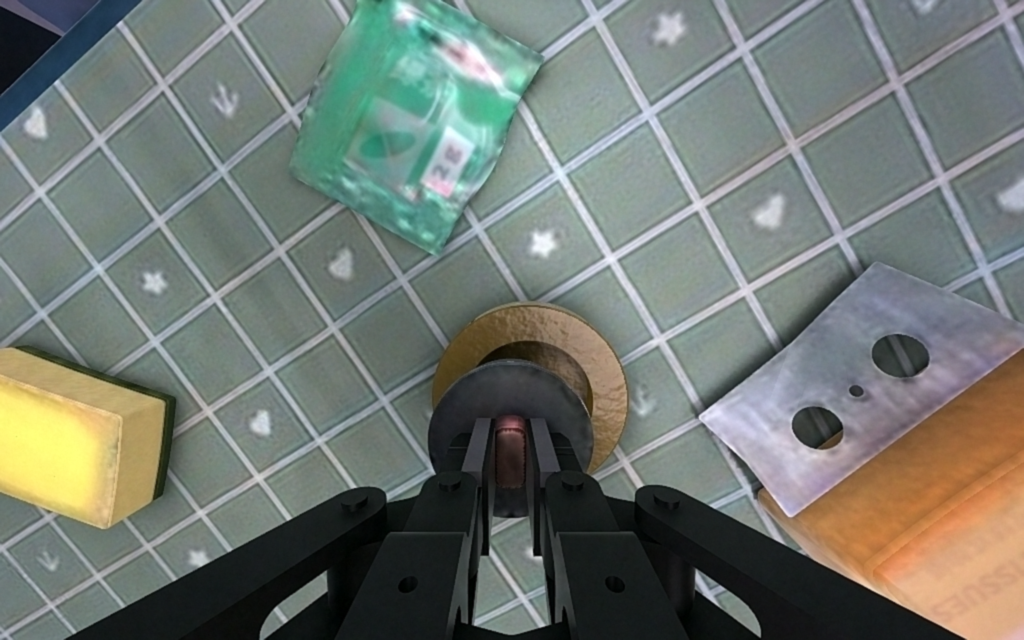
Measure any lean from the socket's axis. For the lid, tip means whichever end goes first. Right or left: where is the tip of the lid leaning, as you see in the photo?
left

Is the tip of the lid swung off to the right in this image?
No.

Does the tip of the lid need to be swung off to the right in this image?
Yes.

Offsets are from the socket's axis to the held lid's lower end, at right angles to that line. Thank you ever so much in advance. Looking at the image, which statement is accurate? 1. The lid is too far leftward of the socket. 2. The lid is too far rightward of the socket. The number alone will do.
1

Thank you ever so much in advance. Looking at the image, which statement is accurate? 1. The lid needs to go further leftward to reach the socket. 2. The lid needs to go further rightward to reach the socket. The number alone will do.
2
